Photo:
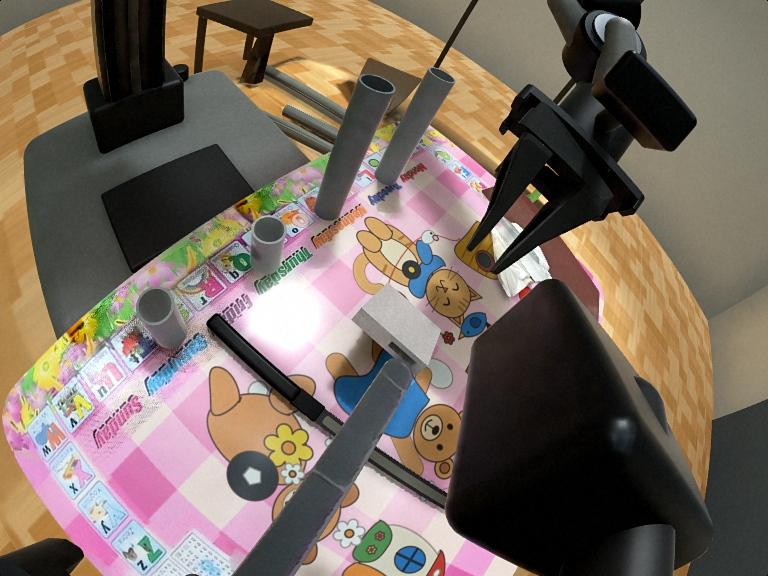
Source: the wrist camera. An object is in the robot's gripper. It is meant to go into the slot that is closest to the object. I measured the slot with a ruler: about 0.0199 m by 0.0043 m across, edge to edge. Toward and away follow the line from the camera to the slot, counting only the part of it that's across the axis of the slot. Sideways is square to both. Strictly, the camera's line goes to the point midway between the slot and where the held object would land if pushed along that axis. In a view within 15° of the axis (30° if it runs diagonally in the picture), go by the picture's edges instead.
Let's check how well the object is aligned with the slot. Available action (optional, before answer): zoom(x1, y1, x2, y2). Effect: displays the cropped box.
zoom(320, 310, 460, 450)
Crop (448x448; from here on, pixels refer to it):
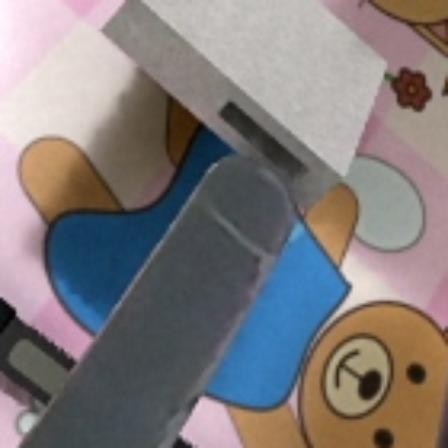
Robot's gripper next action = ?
Tilt the object's rear end 2° right and 14° to the near side, pivoting on its leading end. Twist it 2° counterclockwise, as seen from its rear end. Move the object 3 mm left and 6 mm to the near side. Then guide it straight in.
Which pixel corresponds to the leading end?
(267, 174)
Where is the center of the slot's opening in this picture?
(263, 141)
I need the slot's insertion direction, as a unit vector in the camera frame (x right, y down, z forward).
[0.31, -0.29, 0.91]
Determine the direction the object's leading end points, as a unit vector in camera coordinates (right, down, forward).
[0.42, -0.47, 0.78]
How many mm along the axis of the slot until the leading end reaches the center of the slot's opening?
0 mm
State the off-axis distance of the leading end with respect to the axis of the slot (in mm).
7 mm
